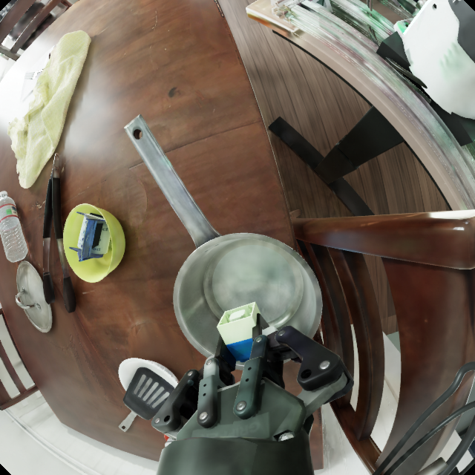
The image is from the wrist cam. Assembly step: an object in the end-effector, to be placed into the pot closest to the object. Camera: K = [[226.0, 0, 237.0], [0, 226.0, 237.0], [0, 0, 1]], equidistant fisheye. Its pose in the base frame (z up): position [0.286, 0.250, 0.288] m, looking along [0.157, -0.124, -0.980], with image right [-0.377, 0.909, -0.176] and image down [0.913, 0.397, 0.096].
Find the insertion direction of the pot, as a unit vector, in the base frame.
[0.00, 0.00, -1.00]

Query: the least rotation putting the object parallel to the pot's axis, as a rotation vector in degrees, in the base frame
[1, 0, 0]

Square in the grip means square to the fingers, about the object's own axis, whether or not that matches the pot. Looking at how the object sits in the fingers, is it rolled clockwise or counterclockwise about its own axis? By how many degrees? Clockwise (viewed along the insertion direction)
Clockwise, 11 degrees

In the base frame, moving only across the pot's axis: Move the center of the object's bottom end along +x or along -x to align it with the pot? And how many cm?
-x, 0.7 cm

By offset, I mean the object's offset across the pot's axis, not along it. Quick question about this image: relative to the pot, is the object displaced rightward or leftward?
It's displaced rightward.

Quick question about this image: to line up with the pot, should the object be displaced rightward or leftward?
It should be displaced leftward.

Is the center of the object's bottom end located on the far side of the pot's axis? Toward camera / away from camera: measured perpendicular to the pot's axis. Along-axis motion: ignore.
Yes

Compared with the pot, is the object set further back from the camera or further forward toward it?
Further back

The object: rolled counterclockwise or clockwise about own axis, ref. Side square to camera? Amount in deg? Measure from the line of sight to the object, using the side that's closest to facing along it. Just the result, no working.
Counterclockwise, 35 degrees
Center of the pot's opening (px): [244, 310]
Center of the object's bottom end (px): [247, 323]
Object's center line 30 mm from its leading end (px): [243, 339]
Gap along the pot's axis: 1.0 cm
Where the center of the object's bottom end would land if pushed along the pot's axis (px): [248, 319]
